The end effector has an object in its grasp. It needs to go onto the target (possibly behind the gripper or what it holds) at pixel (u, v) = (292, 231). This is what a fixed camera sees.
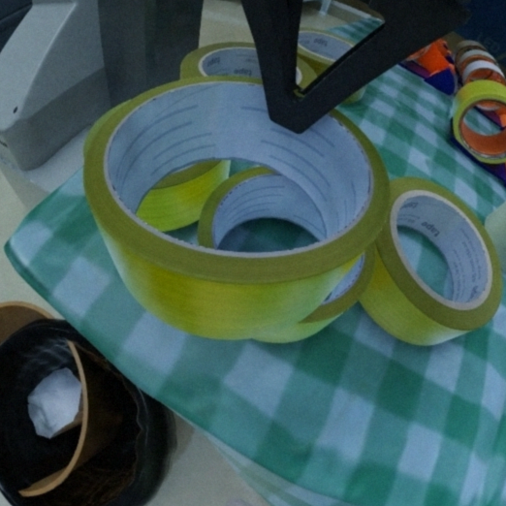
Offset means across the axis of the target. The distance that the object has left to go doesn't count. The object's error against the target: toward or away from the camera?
Toward

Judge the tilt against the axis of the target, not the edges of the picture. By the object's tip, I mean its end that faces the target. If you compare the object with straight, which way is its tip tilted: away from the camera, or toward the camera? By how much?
Toward the camera, 4 degrees

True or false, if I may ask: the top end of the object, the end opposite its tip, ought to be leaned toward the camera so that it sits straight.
True

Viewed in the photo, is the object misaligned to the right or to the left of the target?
Left

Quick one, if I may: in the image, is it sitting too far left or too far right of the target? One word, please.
left
